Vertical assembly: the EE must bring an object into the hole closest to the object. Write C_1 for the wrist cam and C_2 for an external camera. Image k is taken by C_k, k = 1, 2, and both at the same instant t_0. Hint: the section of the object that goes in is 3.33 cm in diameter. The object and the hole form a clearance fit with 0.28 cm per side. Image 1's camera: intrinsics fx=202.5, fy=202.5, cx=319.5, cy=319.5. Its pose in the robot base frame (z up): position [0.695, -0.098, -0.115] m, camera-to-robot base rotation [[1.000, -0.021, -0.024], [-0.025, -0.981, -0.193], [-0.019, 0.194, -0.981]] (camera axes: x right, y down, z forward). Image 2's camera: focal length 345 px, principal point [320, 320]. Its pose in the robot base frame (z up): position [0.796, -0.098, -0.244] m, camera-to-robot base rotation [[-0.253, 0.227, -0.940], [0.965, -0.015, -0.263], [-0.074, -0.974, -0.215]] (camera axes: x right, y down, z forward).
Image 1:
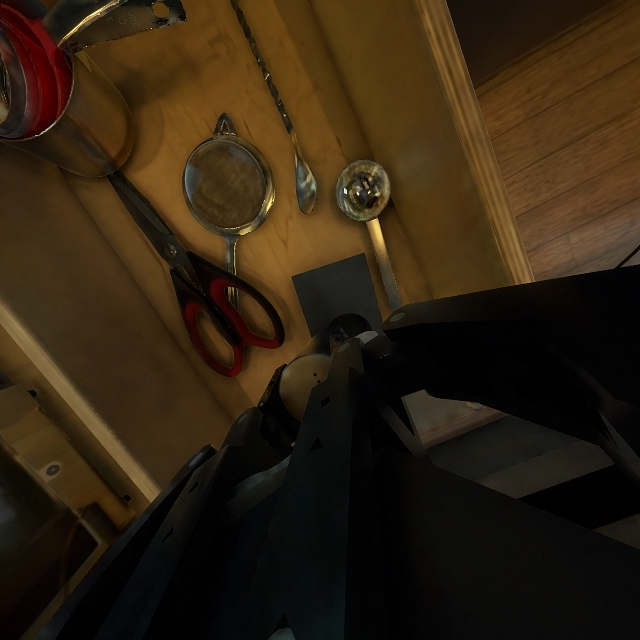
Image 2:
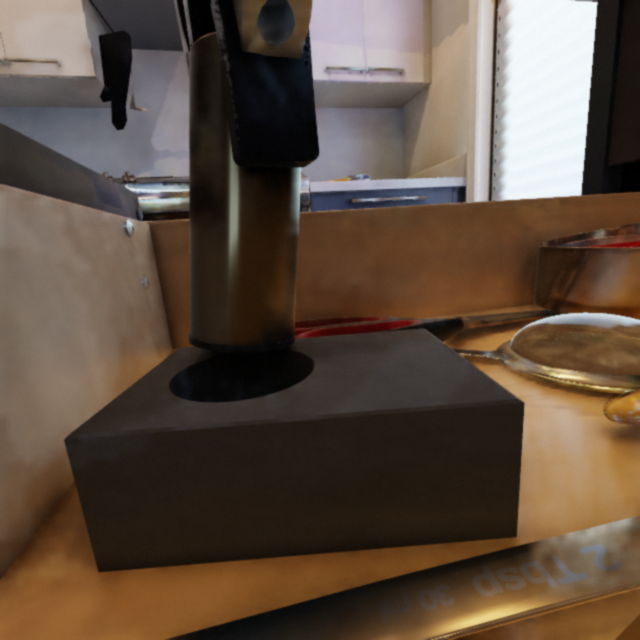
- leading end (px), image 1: [330, 347]
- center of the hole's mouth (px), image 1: [349, 336]
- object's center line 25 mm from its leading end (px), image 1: [328, 355]
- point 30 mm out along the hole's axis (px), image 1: [354, 348]
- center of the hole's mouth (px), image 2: [244, 370]
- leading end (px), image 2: [243, 339]
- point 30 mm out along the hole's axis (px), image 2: [230, 260]
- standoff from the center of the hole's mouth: 4.2 mm
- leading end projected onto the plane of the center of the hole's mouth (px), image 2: [245, 352]
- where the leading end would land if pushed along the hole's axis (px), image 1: [330, 345]
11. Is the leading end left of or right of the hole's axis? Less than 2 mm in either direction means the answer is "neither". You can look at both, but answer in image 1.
left
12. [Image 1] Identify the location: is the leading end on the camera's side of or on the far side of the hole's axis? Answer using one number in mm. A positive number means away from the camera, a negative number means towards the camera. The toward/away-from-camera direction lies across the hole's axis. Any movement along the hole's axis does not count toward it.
3.8
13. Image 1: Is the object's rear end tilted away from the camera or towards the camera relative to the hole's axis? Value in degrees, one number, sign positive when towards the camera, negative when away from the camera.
7
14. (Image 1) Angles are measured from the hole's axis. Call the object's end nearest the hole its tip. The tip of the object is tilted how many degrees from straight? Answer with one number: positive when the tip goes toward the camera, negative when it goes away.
-7°
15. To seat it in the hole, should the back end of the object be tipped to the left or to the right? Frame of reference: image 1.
right
